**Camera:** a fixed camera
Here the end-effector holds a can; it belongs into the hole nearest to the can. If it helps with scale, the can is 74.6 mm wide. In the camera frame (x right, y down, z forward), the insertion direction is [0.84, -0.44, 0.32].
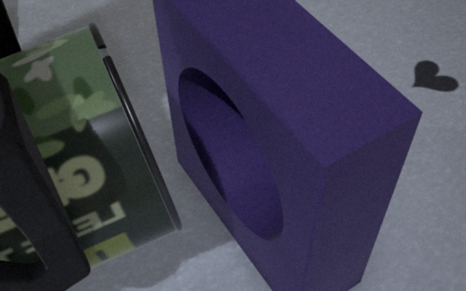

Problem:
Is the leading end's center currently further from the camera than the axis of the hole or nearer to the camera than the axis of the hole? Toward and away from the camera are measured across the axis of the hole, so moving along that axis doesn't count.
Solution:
Nearer
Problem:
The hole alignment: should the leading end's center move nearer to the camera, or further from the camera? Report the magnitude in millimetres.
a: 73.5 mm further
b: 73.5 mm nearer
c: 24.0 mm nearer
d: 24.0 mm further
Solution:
d
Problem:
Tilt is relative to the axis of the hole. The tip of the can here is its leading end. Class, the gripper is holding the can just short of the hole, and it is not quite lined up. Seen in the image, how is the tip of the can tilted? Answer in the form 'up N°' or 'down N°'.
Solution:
down 3.5°
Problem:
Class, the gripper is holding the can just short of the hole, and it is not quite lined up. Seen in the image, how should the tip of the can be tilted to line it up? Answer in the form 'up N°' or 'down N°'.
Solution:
up 3.5°
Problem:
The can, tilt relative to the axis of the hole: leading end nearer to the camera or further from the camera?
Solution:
Nearer
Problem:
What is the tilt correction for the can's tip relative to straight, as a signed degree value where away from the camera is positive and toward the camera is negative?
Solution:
+10.6°
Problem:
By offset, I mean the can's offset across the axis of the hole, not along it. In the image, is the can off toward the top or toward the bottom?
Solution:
Top
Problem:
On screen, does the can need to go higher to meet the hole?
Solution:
No
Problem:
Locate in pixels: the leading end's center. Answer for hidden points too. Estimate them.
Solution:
[139, 126]
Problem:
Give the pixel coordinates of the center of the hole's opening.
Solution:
[226, 156]
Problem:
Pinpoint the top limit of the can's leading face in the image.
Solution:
[94, 22]
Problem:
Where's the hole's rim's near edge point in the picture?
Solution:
[260, 145]
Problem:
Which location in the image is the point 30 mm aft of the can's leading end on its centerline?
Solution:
[53, 162]
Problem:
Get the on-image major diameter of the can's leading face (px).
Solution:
227 px
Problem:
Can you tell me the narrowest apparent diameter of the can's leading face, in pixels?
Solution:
4 px
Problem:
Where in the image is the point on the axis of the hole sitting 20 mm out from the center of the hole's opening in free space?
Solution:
[181, 179]
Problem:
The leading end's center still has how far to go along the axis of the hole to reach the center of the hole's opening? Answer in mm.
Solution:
30.0 mm
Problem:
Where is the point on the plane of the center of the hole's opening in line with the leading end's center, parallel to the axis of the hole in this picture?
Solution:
[217, 90]
